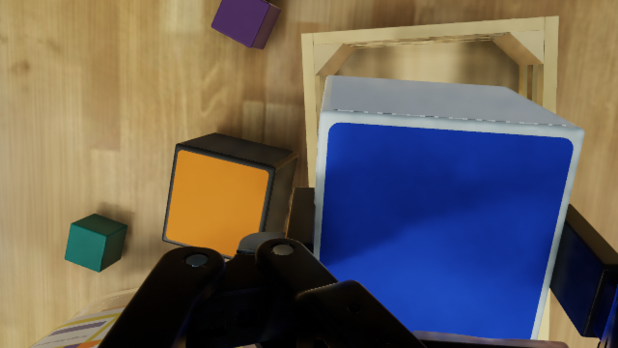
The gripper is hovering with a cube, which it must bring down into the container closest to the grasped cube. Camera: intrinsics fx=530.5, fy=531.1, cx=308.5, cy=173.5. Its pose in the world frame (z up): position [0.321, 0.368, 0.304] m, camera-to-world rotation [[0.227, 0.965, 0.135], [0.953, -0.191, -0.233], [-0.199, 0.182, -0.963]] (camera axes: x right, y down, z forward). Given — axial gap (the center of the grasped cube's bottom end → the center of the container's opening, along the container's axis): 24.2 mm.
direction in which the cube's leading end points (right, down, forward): [0.06, -0.32, 0.95]
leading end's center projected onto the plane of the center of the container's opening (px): (407, 157)
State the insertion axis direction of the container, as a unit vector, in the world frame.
[0.00, 0.00, -1.00]
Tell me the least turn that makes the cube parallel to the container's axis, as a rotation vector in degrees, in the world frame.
[6, -10, 0]
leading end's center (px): (406, 165)
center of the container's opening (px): (425, 202)
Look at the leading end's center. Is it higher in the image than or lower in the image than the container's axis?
higher
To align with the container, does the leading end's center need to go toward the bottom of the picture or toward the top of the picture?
down
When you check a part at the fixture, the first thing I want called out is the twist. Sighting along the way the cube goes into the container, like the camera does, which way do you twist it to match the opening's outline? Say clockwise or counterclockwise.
counterclockwise
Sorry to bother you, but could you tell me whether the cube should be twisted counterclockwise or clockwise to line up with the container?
Counterclockwise
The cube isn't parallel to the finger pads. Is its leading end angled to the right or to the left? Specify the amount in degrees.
0°
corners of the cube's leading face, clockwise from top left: (326, 74), (507, 86), (478, 249), (315, 237)
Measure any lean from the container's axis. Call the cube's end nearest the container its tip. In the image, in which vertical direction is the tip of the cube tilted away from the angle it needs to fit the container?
Up
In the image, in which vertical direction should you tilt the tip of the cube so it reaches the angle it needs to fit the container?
Down
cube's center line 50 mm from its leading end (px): (424, 212)
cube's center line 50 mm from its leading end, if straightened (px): (402, 191)
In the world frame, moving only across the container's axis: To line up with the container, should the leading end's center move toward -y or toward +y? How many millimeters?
+y, 4.1 mm
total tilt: 11°
